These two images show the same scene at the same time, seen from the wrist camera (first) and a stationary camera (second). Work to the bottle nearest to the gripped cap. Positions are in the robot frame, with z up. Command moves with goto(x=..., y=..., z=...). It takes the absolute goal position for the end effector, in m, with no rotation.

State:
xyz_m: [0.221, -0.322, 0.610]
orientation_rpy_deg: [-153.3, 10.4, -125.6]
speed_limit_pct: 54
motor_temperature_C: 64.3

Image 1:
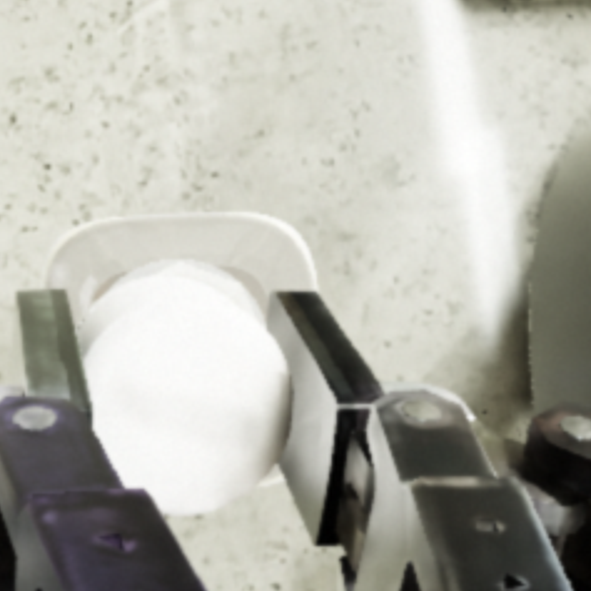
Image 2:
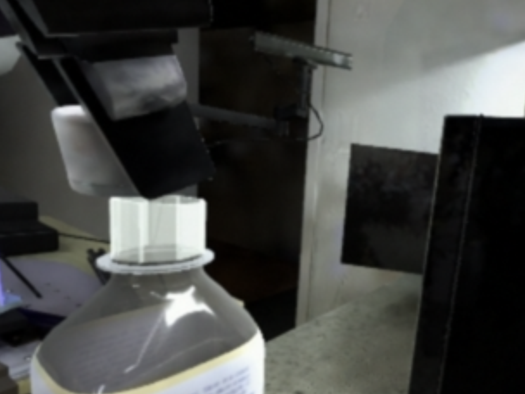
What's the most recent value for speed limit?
54%
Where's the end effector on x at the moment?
0.221
